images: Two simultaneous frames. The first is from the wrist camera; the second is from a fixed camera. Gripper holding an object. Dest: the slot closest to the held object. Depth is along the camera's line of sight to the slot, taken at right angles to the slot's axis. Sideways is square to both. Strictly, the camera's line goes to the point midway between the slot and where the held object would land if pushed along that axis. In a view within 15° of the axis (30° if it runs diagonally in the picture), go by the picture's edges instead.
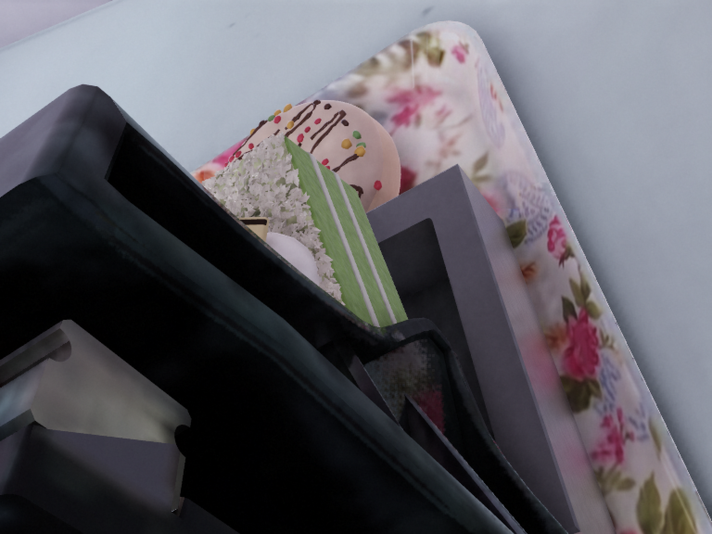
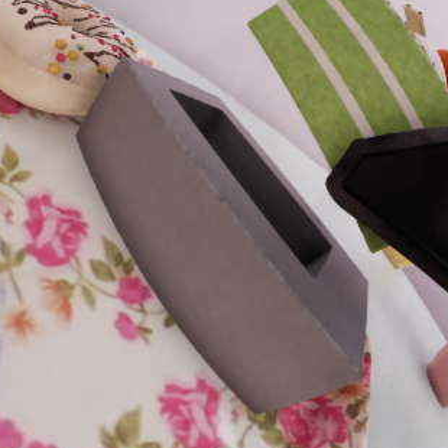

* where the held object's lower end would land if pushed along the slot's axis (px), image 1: [395, 365]
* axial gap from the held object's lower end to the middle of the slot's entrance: 21 mm
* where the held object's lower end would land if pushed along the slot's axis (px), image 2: [260, 184]
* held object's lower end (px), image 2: [316, 133]
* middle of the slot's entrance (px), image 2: [255, 172]
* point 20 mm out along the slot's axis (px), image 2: [305, 125]
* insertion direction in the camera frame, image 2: [-0.71, 0.63, 0.32]
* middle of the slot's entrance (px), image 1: [403, 344]
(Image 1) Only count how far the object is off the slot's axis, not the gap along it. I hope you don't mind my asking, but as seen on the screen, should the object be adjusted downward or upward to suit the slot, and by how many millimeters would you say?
Upward, 5 mm
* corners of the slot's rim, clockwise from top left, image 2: [167, 88], [221, 109], [332, 247], [315, 281]
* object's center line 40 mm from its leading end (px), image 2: [441, 67]
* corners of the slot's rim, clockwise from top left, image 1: [332, 266], [430, 215], [497, 446], [372, 494]
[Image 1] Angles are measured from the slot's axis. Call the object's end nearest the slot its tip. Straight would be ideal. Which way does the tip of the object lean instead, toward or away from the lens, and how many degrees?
Away from the lens, 12°
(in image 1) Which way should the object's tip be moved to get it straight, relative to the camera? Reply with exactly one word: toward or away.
toward
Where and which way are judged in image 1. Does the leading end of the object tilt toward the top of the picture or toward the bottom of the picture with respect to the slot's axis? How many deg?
up, 7°
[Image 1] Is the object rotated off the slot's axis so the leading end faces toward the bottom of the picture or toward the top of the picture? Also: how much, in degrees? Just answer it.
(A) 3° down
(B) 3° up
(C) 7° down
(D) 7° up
D
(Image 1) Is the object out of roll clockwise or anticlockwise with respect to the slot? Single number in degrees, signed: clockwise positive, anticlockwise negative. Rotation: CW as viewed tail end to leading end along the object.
-3
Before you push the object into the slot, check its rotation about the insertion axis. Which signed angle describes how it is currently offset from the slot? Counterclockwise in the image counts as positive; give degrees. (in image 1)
+3°
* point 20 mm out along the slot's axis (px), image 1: [361, 310]
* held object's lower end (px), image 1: [348, 331]
